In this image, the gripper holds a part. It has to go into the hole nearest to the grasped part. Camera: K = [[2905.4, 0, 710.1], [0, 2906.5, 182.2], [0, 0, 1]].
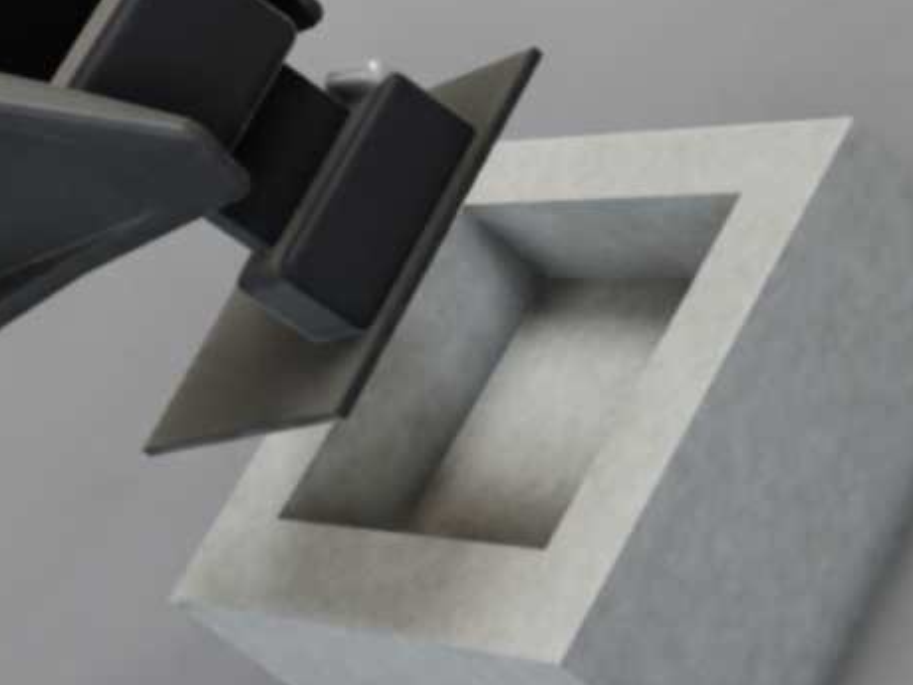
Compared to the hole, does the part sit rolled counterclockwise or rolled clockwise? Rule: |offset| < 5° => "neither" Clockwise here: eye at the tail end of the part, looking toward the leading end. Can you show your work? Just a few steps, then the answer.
Across its leading end, its midline runs from (242, 440) to (432, 97)
Matched to the hole, that would run from (240, 441) to (434, 96)
So it's rolled about 2° counterclockwise
=> neither
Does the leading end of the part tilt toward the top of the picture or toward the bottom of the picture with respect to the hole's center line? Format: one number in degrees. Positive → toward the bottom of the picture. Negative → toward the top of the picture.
-5
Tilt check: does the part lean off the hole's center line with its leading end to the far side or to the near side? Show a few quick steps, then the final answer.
If it were straight, the part would be seen about 65° from end-on
It's seen about 73° from end-on
Its tail end leans 73 - 65 = 8° to the far side, so its leading end points to the near side
=> Near side
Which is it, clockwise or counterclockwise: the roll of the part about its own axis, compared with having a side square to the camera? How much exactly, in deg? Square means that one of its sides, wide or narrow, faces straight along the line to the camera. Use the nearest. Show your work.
Across its leading end, its midline runs from (242, 440) to (432, 97)
Square to the camera, that would run from (220, 435) to (457, 94)
So it's rolled about 20° counterclockwise
=> Counterclockwise, 20°
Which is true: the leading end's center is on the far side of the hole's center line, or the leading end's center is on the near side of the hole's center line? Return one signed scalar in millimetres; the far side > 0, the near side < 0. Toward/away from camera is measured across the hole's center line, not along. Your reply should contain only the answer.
-4.3
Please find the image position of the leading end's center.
(339, 263)
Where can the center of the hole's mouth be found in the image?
(500, 361)
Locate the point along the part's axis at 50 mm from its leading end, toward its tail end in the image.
(54, 68)
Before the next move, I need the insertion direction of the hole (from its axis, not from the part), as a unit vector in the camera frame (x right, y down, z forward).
[0.64, 0.60, 0.49]
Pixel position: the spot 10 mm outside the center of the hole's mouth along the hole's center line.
(456, 324)
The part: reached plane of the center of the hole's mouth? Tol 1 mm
No
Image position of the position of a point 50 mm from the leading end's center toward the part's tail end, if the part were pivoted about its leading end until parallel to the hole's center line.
(84, 51)
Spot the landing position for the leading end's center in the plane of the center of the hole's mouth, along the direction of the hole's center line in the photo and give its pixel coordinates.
(493, 391)
